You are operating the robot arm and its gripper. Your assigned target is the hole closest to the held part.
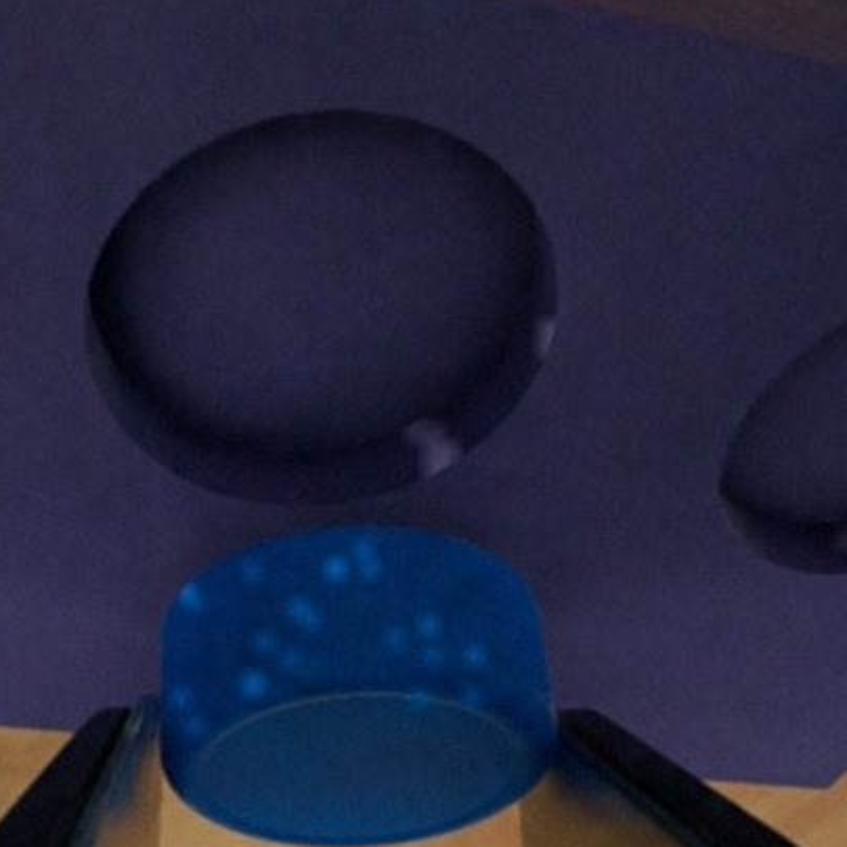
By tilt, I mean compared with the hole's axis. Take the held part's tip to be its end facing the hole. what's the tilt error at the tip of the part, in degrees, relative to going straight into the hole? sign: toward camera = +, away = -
+5°

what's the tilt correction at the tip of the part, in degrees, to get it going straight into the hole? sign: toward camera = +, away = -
-5°

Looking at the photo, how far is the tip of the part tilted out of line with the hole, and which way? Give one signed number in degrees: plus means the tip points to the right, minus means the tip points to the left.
4°

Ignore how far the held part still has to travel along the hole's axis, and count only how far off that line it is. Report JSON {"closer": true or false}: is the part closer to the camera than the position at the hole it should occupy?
{"closer": false}

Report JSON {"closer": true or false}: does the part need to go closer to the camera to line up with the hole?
{"closer": true}
